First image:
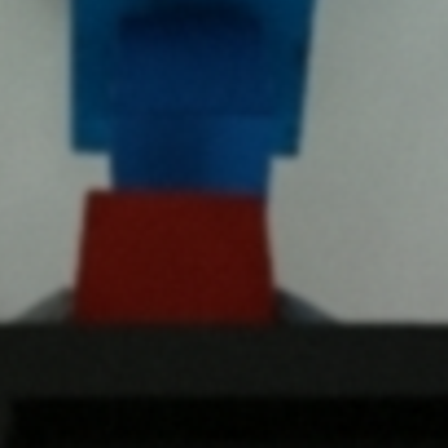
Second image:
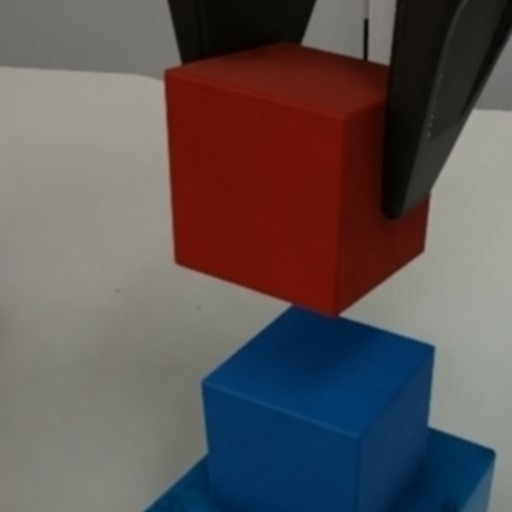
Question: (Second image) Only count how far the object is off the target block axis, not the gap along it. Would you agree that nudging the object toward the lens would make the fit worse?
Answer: No

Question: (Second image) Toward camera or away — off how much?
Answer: 1.9 mm away from the camera.

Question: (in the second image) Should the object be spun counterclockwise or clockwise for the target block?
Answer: Counterclockwise

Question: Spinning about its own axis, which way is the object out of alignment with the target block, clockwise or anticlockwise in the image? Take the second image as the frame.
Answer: It's out clockwise.

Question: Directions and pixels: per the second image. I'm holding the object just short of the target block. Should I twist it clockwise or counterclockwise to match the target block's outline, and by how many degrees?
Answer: Counterclockwise, 1.9 degrees.

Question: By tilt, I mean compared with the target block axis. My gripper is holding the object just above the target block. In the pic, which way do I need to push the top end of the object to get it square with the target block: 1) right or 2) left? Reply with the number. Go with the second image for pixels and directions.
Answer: 2

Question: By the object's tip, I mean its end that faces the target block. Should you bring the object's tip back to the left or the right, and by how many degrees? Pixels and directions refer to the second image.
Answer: The right, 2.3°

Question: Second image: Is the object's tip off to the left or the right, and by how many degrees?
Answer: The left, 2.3°

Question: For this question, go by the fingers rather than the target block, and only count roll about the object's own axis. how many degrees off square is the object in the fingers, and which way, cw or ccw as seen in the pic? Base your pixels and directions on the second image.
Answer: 1.7° cw

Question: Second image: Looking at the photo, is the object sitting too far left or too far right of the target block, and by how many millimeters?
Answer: Too far left, 2.8 mm

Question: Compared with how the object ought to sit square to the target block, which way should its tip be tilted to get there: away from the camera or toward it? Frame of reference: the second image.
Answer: Away from the camera

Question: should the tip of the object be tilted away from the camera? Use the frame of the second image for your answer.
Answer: yes
